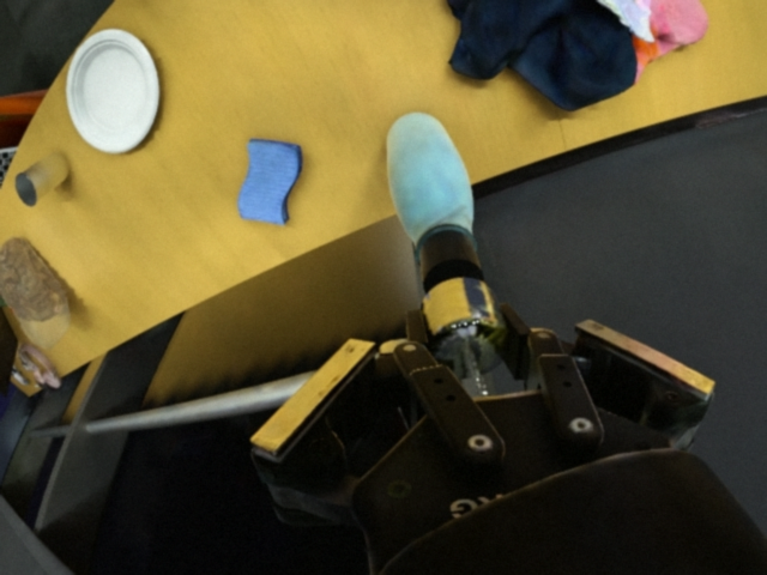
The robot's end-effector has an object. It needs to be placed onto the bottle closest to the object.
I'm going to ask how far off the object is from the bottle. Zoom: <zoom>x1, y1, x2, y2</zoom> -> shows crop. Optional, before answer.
<zoom>370, 180, 570, 380</zoom>
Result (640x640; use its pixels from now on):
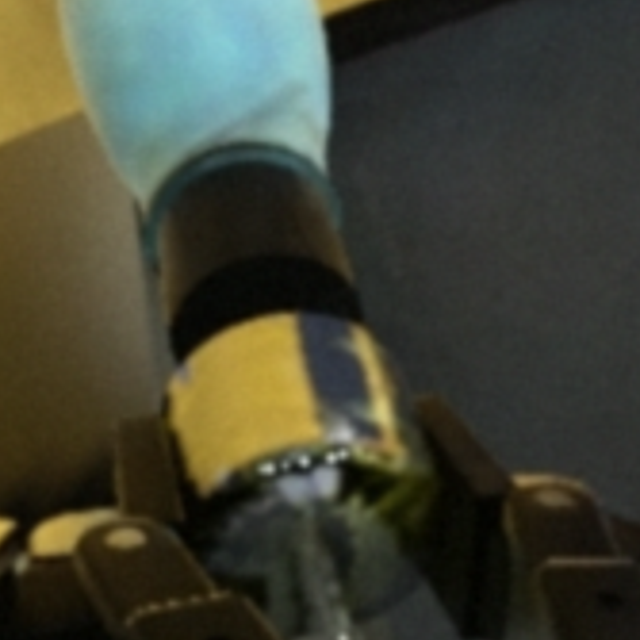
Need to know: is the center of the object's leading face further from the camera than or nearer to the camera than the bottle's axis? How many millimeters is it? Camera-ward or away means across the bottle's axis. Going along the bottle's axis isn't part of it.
2 mm nearer
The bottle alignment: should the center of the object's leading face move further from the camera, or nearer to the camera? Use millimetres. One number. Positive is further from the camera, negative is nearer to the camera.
2
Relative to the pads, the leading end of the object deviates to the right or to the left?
right
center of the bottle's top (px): [267, 332]
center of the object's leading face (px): [283, 413]
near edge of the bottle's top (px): [249, 256]
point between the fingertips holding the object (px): [282, 461]
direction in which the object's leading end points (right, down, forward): [0.02, -0.61, 0.79]
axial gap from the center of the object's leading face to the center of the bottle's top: 21 mm
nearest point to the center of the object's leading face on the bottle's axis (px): [287, 421]
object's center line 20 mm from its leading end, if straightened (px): [304, 512]
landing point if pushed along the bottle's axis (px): [264, 324]
